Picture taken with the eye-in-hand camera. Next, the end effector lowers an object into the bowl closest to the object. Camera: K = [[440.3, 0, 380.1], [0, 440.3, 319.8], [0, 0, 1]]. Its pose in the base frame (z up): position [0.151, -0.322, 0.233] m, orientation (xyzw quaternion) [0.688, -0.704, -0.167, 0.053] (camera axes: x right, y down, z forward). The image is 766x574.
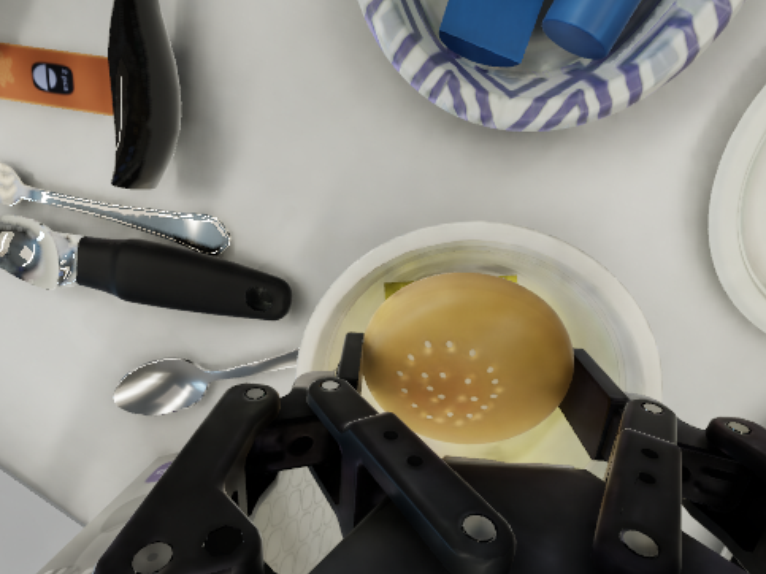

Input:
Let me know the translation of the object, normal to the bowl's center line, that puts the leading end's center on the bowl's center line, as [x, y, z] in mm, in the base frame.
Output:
[-29.7, -2.6, 0.0]

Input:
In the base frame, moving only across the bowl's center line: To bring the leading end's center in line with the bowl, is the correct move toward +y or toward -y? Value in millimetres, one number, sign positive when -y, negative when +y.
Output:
+3

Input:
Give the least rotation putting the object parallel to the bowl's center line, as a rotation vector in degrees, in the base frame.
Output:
[1, 20, 0]

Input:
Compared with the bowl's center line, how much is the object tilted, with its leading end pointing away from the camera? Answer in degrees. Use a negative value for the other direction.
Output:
-19.6

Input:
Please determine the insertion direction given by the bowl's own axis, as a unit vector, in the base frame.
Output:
[0.00, 0.00, -1.00]

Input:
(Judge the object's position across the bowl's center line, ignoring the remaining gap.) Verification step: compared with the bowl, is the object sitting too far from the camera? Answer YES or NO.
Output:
NO

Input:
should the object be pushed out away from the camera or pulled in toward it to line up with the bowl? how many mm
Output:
pushed out away from the camera, 30 mm

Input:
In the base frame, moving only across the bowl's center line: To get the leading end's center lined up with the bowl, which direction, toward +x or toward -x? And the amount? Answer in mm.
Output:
-x, 30 mm

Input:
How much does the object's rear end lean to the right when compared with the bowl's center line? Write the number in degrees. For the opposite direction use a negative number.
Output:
-2.0

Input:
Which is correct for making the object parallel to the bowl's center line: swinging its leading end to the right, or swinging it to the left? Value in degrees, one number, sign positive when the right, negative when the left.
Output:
-2.0

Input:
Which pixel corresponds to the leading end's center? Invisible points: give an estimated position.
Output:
[462, 358]

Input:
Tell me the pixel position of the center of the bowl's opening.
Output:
[467, 402]

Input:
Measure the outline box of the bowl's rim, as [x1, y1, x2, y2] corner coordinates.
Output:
[311, 242, 641, 532]

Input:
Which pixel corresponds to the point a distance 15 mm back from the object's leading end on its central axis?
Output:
[462, 388]

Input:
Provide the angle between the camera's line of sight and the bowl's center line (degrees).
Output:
28.4°

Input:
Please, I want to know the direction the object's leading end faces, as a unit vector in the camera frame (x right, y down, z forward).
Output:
[0.14, -0.61, 0.78]

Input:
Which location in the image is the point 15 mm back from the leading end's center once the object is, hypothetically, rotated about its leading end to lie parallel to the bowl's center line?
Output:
[463, 376]

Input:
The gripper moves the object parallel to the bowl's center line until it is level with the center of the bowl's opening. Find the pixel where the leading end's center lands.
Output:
[461, 337]

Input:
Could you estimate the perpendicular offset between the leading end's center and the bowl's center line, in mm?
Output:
30 mm
